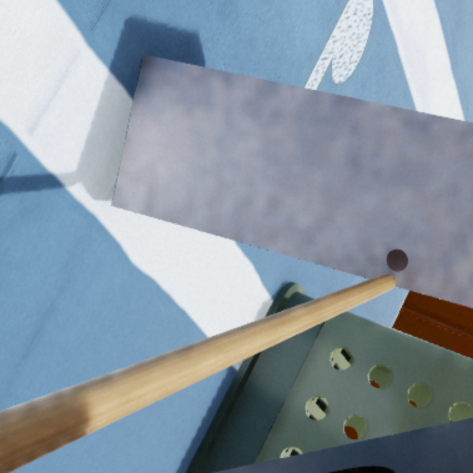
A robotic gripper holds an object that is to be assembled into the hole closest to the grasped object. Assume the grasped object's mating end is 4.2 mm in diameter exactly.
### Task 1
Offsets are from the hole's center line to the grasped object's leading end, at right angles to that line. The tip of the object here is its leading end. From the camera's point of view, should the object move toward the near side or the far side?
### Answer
Toward the near side.
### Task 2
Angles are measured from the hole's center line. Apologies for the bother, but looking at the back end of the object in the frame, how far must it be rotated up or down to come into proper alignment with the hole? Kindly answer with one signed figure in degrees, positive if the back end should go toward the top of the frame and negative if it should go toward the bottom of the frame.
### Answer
+5°
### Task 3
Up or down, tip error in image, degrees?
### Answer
Up 5°
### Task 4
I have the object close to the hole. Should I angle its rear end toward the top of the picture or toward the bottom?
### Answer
Top
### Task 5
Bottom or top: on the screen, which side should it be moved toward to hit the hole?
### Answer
top
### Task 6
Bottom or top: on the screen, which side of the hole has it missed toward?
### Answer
bottom
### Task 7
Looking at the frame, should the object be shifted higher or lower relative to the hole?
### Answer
Higher
